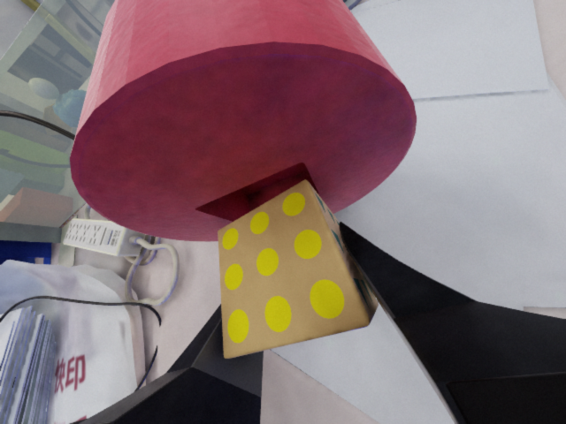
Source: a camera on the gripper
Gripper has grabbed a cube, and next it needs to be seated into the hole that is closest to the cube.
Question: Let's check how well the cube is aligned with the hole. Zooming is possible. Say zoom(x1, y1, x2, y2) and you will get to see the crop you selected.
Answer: zoom(110, 90, 410, 390)
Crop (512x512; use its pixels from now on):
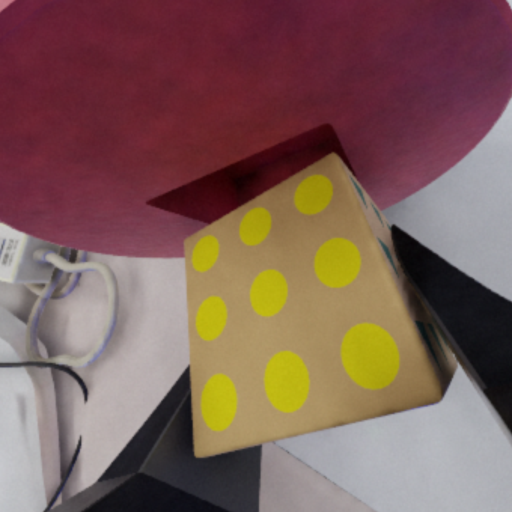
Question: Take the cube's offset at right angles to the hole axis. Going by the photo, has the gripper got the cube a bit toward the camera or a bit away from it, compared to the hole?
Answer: A bit away from the camera, 9 mm.
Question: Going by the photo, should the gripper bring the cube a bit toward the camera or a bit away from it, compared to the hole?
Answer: A bit toward the camera, 9 mm.
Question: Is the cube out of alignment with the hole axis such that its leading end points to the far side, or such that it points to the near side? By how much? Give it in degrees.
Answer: 11.4° to the far side
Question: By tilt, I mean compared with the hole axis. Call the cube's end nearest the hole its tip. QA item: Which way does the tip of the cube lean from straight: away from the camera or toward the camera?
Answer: The tip leans 11.4° away from the camera.
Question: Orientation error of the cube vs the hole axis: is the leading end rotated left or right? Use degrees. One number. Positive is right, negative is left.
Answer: -1.7
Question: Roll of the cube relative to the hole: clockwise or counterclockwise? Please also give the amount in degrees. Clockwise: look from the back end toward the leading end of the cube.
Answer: 6.6° counterclockwise
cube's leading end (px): [297, 226]
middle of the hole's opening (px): [273, 197]
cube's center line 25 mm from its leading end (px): [315, 291]
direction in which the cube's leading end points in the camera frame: [-0.24, -0.82, 0.52]
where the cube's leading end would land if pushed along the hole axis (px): [291, 202]
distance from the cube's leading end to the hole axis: 11 mm
